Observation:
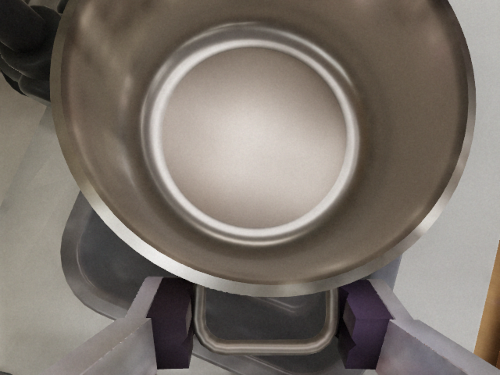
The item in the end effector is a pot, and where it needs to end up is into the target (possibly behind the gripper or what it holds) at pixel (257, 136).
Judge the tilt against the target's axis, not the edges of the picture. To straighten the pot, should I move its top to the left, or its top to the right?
Top to the left

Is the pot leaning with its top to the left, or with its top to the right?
Top to the right

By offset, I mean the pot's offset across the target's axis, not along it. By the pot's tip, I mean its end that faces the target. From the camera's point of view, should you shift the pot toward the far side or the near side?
The far side

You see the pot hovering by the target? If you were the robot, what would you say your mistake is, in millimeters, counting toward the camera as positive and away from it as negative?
+7.5 mm

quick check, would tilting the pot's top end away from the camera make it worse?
no

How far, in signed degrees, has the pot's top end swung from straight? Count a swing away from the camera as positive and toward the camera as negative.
-4°
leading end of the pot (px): [256, 135]
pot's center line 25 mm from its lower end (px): [262, 115]
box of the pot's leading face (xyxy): [147, 36, 358, 242]
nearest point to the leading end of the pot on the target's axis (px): [254, 120]
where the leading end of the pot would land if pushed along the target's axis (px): [259, 149]
